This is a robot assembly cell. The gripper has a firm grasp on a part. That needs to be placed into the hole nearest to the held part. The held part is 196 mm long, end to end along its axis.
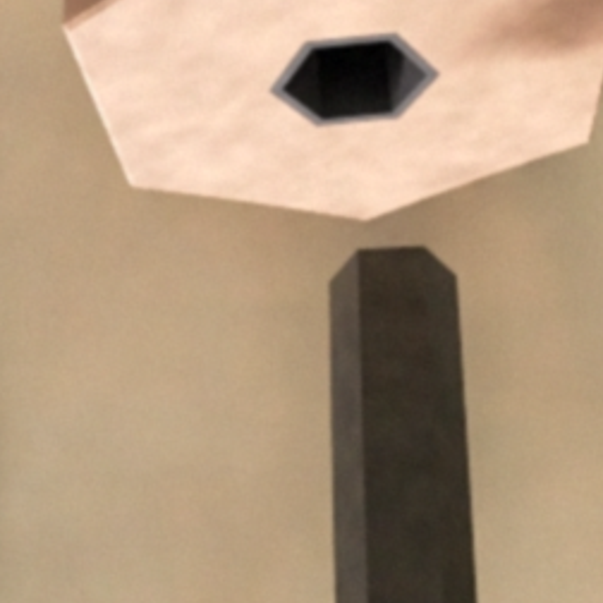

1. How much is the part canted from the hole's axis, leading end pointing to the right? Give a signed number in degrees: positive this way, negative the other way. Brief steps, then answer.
Leading end at (392, 278)
20 mm back along its center line: (401, 502)
If it were straight, that would be at (418, 512)
The difference has a component of 15.5 px to the left
At about 13.47 px/mm, that's 15.5 / 13.47 = 1.2 mm
Its tail end leans asin(1.2 / 20) = 3° that way, so its leading end points to the right
So: 3
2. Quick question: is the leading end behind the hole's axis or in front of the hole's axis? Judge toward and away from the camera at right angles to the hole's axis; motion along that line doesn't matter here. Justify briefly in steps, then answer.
Leading end at (392, 278), hole at (354, 81)
Gap along the axis ≈ 16.8 mm
Pushed straight in, it lands at (374, 111)
Its miss has a component of 31.9 px away from the viewer
Scale that way ≈ 6.68 px/mm
Offset = 31.9 / 6.68 = 4.8 mm
So: behind
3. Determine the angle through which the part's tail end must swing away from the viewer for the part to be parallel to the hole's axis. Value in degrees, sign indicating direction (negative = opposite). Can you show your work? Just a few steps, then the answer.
If it were straight, the part would be seen about 63° from end-on
It's seen about 56° from end-on
Its tail end leans 63 - 56 = 7° toward the viewer, so its leading end points away from the viewer
So: 7
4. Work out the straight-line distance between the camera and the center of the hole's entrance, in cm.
10.5 cm
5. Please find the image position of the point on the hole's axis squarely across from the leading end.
(372, 252)
